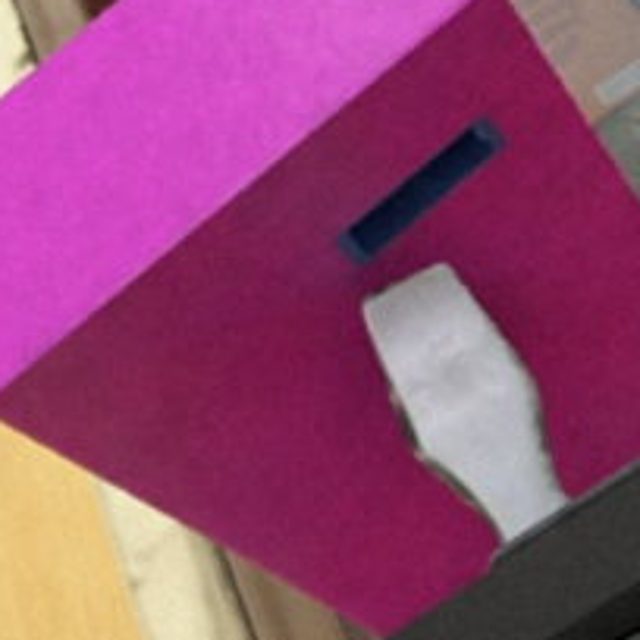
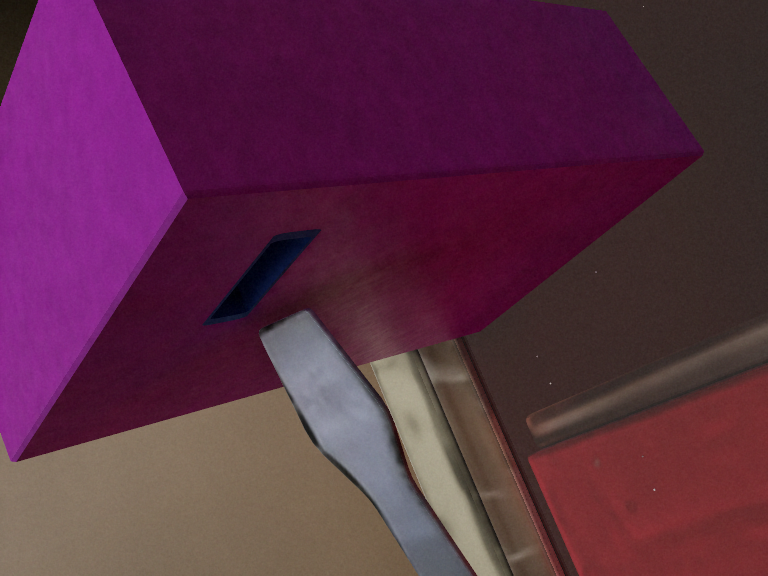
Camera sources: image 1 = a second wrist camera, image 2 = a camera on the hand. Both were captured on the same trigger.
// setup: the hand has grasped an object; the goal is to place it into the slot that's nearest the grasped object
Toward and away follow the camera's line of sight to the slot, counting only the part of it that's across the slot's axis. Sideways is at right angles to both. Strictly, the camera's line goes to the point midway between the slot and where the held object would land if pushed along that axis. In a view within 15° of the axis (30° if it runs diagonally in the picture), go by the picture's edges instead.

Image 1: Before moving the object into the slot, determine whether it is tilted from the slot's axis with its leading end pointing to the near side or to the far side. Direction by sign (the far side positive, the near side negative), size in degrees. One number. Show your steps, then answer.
If it were straight, the object would be seen about 54° from end-on
It's seen about 70° from end-on
Its back end leans 70 - 54 = 16° to the far side, so its leading end points to the near side
=> -16

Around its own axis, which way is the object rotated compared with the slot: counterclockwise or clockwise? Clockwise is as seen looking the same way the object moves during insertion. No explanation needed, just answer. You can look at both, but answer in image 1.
Clockwise

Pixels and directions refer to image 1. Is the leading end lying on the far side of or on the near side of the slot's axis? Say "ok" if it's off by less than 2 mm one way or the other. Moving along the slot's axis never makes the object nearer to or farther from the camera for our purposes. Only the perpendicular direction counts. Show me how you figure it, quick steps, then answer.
Image 1: leading end at (398, 276), slot at (421, 191)
Image 2: leading end at (279, 315), slot at (259, 279)
Let g be the gap along the axis, d the offset away from image 1's camera, and s the offset to the right in image 1
s ≈ -7.3 mm
In image 1 it looks 5.4 mm out along the axis: 0.79 g + 0.62 d + 0.02 s = 5.4
In image 2 it looks 0.3 mm across the axis (right is positive): 0.75 d + 0.66 s = 0.3
Solving: g = 1.7 mm, d = 6.8 mm
=> Far side

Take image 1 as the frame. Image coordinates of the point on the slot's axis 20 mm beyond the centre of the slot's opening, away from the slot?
(525, 320)

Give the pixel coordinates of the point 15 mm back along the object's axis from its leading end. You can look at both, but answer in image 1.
(467, 399)

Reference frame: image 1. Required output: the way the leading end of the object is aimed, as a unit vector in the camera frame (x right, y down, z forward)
[-0.50, -0.77, 0.40]

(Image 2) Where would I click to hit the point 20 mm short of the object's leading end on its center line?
(365, 447)

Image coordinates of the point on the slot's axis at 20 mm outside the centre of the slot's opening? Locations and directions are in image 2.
(333, 432)

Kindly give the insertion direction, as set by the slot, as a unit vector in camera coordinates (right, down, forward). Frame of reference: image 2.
[-0.45, -0.84, 0.29]

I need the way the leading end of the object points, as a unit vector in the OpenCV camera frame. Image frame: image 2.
[-0.55, -0.84, 0.00]

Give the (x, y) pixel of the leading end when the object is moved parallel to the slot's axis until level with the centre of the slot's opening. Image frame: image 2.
(273, 304)

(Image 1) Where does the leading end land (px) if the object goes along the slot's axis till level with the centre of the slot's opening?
(390, 266)
